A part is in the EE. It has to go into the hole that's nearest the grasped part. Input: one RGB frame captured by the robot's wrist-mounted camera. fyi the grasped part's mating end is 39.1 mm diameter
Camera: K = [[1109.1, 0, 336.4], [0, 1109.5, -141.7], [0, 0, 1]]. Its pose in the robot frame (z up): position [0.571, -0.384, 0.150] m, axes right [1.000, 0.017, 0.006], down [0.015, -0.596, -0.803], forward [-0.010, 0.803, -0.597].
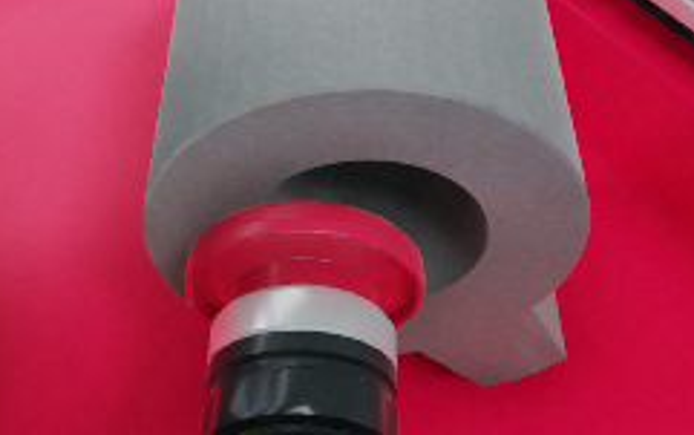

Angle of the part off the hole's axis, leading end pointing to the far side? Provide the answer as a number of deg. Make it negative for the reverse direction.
-5
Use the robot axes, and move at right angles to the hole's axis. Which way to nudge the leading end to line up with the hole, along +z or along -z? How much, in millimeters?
1.8 mm +z
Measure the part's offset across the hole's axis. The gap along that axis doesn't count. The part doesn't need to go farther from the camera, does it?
No, it doesn't.
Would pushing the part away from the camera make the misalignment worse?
Yes
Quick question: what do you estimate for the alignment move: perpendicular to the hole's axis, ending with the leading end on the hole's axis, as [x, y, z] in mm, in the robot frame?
[10.0, 0.2, 1.8]
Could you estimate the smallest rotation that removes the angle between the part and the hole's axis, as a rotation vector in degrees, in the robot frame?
[-5, 0, 1]
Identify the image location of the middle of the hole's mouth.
(366, 238)
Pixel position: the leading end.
(306, 249)
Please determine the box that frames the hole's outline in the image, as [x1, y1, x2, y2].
[244, 160, 488, 306]
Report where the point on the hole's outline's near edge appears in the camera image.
(367, 160)
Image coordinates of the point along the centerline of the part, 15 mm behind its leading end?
(303, 337)
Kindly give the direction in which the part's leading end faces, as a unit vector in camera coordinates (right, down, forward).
[0.01, -0.66, 0.75]
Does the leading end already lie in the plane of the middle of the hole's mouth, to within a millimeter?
Yes
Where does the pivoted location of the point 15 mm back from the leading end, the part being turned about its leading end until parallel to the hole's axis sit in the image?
(304, 333)
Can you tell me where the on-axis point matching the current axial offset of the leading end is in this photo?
(366, 243)
